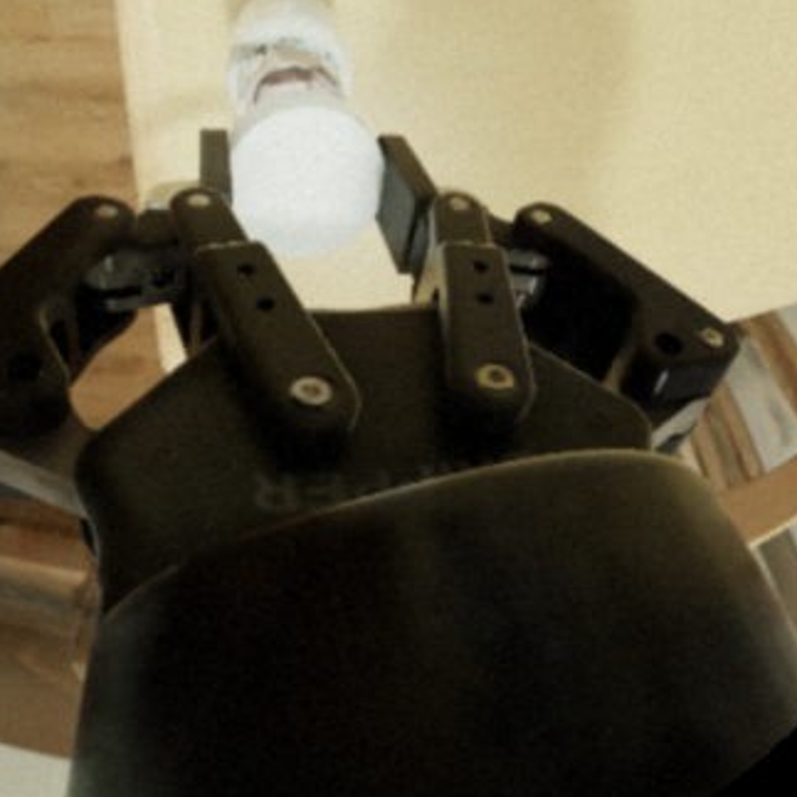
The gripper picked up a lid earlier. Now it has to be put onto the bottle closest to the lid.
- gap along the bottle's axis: 37 mm
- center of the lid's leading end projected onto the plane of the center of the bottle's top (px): (294, 114)
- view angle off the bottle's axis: 23 degrees
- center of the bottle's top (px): (294, 113)
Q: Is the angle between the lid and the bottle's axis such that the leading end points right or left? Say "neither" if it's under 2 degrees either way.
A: left
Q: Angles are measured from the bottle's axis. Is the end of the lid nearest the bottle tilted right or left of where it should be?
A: left
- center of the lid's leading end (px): (298, 163)
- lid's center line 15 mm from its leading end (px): (305, 184)
